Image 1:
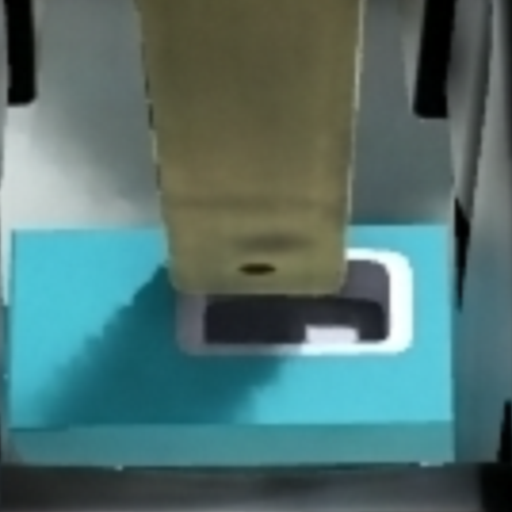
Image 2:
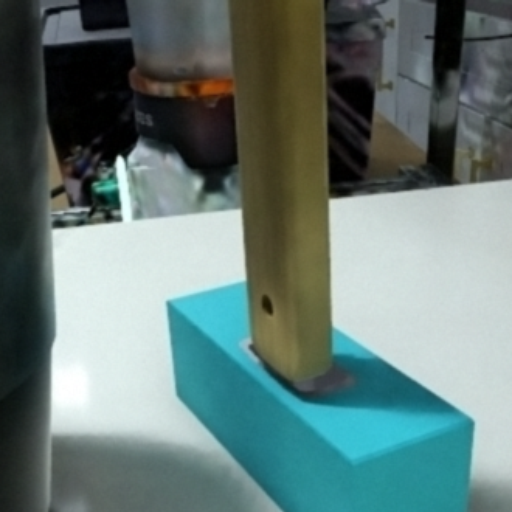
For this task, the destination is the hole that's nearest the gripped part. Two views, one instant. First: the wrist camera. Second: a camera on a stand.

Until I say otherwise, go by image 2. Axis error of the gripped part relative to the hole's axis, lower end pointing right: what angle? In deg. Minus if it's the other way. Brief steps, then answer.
Lower end at (288, 364)
50 mm back along its center line: (274, 115)
If it were straight, that would be at (280, 115)
The difference has a component of 5.4 px left
At about 5.67 px/mm, that's 5.4 / 5.67 = 1.0 mm
Its tail end leans asin(1.0 / 50) = 1° that way, so its lower end points right
So: 1

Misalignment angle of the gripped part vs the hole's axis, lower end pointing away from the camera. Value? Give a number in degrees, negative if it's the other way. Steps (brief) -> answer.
If it were straight, the gripped part would be seen about 62° from end-on
It's seen about 62° from end-on
Its tail end leans 62 - 62 = 0°
So: 0

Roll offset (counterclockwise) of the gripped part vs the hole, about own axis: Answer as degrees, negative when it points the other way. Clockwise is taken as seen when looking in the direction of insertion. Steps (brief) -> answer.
Across its lower end, its midline runs from (270, 369) to (306, 359)
Matched to the hole, that would run from (270, 369) to (305, 359)
So it's rolled about 1° clockwise
So: -1

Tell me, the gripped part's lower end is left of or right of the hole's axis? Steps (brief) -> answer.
Lower end at (288, 364), hole at (294, 361)
Gap along the axis ≈ 2.5 mm
Pushed straight in, it lands at (288, 375)
Its miss has a component of 5.5 px left
Scale that way ≈ 4.78 px/mm
Offset = 5.5 / 4.78 = 1.2 mm
So: left

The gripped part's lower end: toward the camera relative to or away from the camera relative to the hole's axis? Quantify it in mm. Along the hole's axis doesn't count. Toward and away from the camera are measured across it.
toward, 6.0 mm
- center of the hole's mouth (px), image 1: (293, 300)
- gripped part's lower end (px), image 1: (257, 267)
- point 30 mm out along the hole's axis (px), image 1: (292, 241)
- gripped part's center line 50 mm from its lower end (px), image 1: (255, 149)
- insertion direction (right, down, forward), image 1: [0.01, 0.37, 0.93]
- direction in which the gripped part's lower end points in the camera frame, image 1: [0.00, 0.38, 0.93]
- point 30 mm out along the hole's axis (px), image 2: (289, 226)
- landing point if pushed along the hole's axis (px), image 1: (258, 272)
